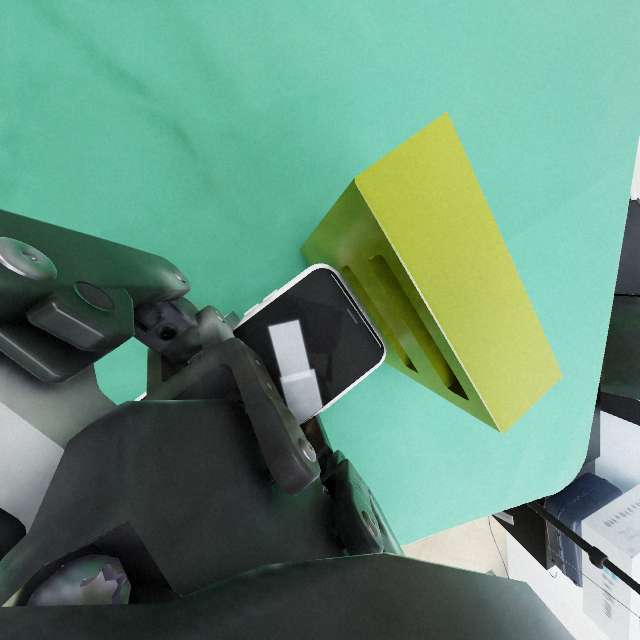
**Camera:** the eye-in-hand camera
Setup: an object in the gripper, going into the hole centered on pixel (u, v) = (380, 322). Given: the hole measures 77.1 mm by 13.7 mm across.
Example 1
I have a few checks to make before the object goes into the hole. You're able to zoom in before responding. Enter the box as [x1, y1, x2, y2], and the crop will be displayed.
[220, 190, 450, 420]
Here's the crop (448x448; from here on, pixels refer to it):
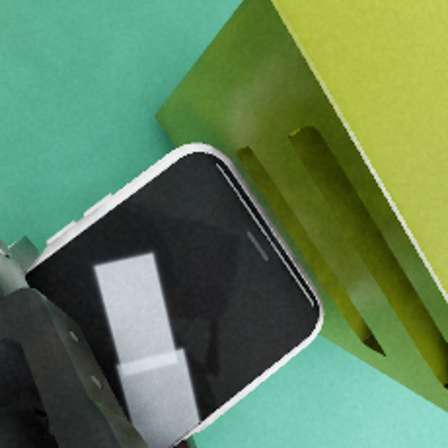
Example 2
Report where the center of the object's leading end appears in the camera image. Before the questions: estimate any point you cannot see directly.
(273, 228)
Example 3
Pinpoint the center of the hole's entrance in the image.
(312, 257)
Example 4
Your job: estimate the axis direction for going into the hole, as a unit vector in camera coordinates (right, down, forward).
[0.78, -0.61, 0.11]
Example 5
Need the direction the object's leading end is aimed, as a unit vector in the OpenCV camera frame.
[0.79, -0.60, 0.06]
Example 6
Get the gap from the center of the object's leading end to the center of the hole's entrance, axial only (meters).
0.0020
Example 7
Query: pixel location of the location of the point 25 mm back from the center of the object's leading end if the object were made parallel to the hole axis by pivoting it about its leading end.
(210, 277)
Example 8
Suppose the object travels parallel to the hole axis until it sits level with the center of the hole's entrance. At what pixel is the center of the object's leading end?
(277, 224)
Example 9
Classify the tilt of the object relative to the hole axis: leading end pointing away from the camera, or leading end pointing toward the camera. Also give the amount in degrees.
2.7° toward
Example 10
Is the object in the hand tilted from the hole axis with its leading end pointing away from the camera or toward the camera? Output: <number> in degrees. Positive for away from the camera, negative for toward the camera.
-2.7
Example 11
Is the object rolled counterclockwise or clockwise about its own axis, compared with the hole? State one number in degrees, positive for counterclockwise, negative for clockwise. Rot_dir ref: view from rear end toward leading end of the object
-0.3
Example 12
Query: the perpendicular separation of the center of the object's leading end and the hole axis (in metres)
0.0153
